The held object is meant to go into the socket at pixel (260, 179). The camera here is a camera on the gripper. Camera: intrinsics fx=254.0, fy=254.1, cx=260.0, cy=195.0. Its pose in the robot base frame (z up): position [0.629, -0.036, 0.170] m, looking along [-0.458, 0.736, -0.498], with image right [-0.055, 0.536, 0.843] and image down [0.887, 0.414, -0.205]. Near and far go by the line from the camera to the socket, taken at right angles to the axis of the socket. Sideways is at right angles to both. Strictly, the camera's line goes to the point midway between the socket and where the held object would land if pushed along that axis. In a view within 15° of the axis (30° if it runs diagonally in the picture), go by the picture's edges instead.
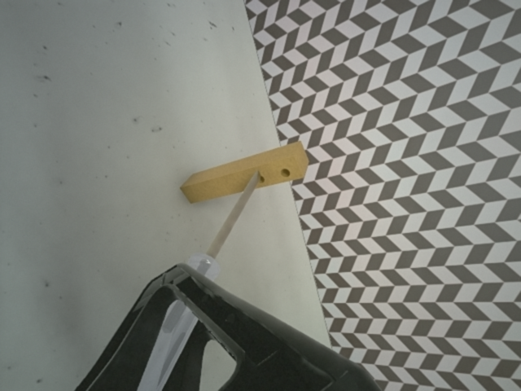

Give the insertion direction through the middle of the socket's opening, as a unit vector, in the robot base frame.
[-0.88, 0.47, 0.00]

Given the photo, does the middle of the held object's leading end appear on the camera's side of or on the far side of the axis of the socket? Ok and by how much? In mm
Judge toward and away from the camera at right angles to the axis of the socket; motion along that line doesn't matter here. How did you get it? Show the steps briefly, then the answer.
Leading end at [259, 173], socket at [260, 179]
Gap along the axis ≈ 2.8 mm
Pushed straight in, it lands at [260, 170]
Its miss has a component of 7.7 px towards the camera
Scale that way ≈ 1.25 px/mm
Offset = 7.7 / 1.25 = 6.2 mm
=> camera's side, 6.2 mm

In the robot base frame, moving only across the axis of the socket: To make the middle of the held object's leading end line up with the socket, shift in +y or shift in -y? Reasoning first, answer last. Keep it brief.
Move right ≈ 2.4 mm, along [0.38, 0.70, 0.61]
Move away from the camera ≈ 6.1 mm, along [0.29, 0.54, -0.79]
y: 2.4 × 0.7 + 6.1 × 0.54 = 5.0 mm
=> +y

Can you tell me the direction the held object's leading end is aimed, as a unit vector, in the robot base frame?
[-0.88, 0.47, 0.00]

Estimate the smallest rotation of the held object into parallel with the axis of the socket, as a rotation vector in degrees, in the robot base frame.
[0, 0, 0]

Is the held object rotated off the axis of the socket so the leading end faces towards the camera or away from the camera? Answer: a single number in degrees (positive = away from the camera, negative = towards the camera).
0
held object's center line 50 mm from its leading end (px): [226, 228]
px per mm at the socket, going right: 1.6
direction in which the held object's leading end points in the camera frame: [0.31, -0.59, 0.75]
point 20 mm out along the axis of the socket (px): [249, 197]
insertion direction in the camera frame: [0.30, -0.59, 0.75]
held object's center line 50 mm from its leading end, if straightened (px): [226, 228]
